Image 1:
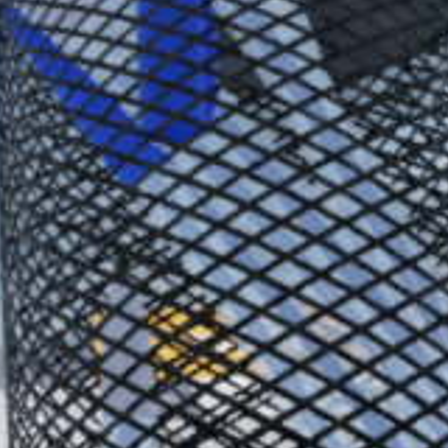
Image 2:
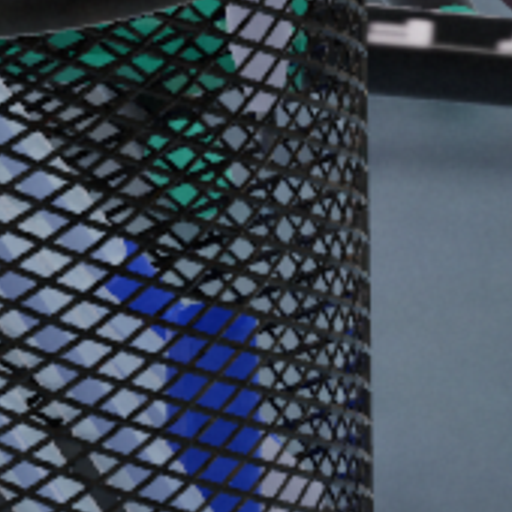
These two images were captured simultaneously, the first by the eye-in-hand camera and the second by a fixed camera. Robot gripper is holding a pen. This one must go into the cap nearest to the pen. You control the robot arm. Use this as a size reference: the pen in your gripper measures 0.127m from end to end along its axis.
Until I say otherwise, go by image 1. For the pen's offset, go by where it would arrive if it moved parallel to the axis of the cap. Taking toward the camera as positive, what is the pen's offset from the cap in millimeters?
1 mm

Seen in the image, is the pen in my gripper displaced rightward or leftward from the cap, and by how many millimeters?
Leftward, 8 mm

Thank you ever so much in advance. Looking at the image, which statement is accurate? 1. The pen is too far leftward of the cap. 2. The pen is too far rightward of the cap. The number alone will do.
1

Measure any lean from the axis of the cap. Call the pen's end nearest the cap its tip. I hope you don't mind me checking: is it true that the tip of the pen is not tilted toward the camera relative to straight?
No

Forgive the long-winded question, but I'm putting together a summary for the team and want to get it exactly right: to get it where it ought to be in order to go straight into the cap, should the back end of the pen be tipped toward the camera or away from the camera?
Toward
